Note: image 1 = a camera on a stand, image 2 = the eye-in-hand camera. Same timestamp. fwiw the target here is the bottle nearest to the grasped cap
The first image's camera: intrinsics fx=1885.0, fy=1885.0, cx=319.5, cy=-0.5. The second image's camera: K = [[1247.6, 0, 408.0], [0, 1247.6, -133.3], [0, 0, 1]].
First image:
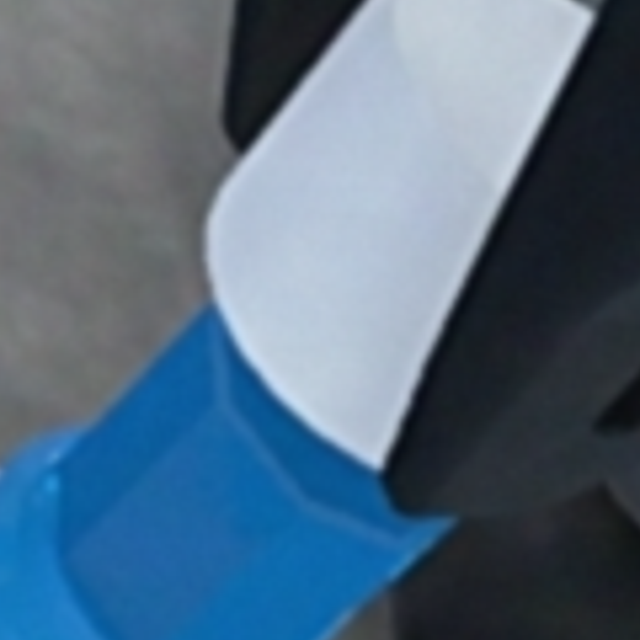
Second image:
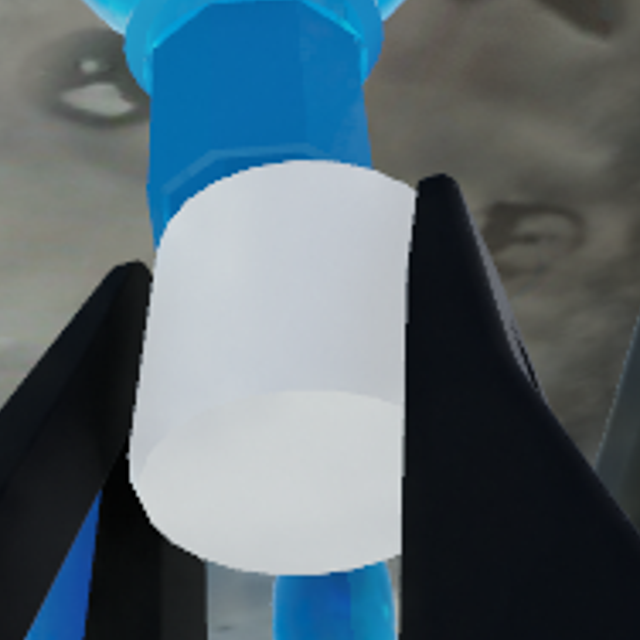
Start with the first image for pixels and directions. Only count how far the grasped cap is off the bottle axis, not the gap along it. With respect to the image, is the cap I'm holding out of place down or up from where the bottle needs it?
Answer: up
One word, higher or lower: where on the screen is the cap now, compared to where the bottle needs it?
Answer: higher
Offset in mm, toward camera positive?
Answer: -3.1 mm
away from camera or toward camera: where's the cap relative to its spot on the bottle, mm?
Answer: away from camera, 3.1 mm
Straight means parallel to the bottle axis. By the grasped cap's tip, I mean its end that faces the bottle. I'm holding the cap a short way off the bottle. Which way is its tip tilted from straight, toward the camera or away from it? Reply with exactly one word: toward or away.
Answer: away
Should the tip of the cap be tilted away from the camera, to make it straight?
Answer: No
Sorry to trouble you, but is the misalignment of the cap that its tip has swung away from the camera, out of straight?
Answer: Yes
